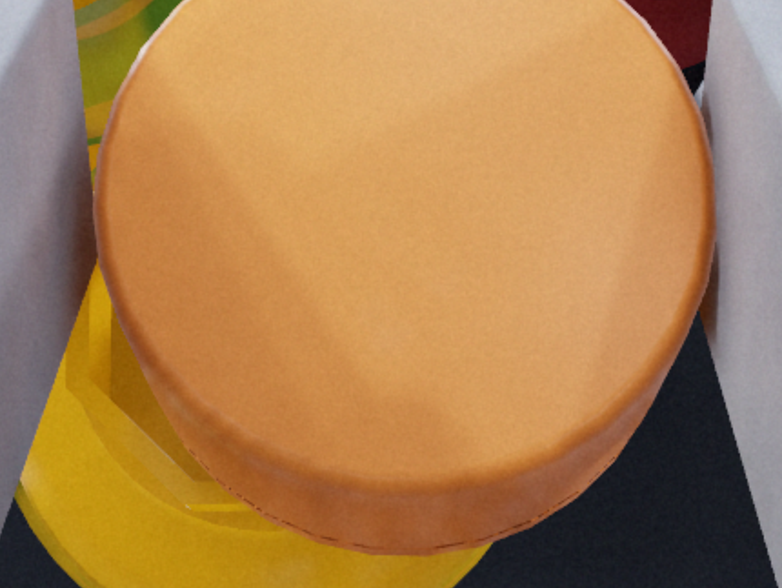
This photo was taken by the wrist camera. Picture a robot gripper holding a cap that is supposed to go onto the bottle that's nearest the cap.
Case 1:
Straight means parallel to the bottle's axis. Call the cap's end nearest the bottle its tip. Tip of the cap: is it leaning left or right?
Right.
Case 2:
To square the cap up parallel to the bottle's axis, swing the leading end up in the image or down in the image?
Up
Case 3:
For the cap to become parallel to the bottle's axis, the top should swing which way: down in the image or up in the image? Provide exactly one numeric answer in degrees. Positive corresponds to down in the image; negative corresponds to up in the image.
9
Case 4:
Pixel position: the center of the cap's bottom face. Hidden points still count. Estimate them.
(406, 293)
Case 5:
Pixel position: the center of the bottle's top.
(268, 305)
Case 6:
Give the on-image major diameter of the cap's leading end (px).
530 px
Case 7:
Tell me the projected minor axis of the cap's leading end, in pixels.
500 px
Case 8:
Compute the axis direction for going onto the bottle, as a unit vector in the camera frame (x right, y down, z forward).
[-0.11, 0.14, 0.98]
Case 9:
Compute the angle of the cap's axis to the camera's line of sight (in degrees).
19°
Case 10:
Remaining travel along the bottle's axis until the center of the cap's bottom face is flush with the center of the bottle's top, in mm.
Can't tell exactly when looking along the axis: about 0 to 11 mm. A side view would settle it.
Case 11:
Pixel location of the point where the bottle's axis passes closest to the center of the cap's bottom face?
(267, 290)
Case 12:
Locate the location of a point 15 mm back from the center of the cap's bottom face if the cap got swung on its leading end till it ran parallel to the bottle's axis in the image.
(427, 245)
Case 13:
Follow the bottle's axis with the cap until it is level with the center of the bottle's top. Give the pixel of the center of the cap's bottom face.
(400, 307)
